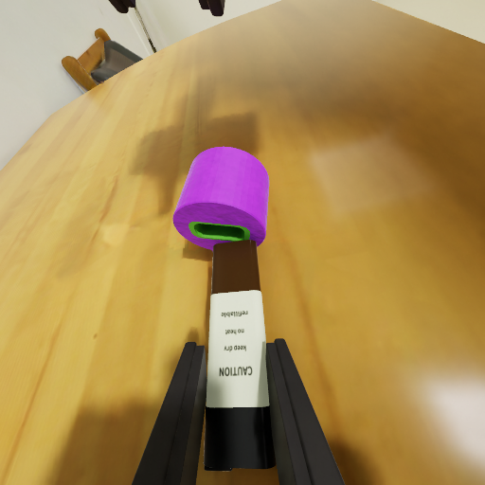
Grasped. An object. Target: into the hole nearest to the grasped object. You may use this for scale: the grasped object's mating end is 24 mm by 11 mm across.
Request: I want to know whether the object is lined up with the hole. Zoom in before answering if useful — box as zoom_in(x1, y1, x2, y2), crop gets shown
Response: zoom_in(110, 160, 380, 430)
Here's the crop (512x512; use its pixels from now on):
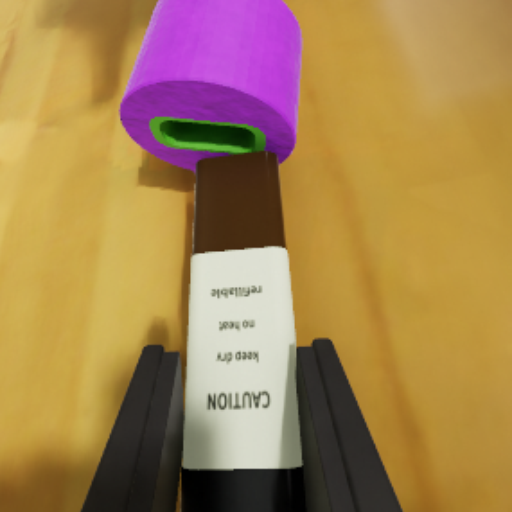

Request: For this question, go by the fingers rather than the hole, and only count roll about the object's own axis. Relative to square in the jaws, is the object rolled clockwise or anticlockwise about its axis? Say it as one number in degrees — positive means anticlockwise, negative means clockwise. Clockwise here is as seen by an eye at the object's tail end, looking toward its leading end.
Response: 12

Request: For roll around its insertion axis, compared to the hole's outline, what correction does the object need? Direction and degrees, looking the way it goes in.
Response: Clockwise 10°

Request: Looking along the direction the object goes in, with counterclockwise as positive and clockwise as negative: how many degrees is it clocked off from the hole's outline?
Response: 10°

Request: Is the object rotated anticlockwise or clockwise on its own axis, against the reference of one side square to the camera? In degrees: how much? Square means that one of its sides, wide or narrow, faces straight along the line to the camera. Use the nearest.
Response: Anticlockwise, 11°

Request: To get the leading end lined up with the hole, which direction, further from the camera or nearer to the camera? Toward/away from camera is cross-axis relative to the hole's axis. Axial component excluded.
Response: Nearer

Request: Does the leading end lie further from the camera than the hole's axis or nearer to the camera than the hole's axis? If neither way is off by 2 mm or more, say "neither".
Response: Further

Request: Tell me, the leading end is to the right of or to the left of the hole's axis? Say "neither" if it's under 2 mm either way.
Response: Right

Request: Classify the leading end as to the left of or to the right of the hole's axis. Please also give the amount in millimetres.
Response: Right, 9.6 mm

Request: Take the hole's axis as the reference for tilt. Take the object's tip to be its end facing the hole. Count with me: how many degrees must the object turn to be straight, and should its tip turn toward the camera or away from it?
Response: 3 degrees, toward the camera.

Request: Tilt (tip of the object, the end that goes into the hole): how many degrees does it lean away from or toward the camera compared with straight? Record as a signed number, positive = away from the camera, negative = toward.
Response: 3°

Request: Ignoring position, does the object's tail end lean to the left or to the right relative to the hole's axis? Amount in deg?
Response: Right, 9°

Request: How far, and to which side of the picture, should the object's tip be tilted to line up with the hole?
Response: 9° to the right
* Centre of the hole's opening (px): (208, 137)
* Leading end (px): (237, 163)
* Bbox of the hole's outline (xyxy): [159, 120, 255, 152]
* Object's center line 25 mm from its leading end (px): (239, 248)
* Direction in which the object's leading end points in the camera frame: [-0.04, -0.86, 0.51]
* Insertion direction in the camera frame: [0.11, -0.87, 0.47]
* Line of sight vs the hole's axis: 60°
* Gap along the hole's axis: 3.7 mm
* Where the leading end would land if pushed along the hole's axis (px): (239, 152)
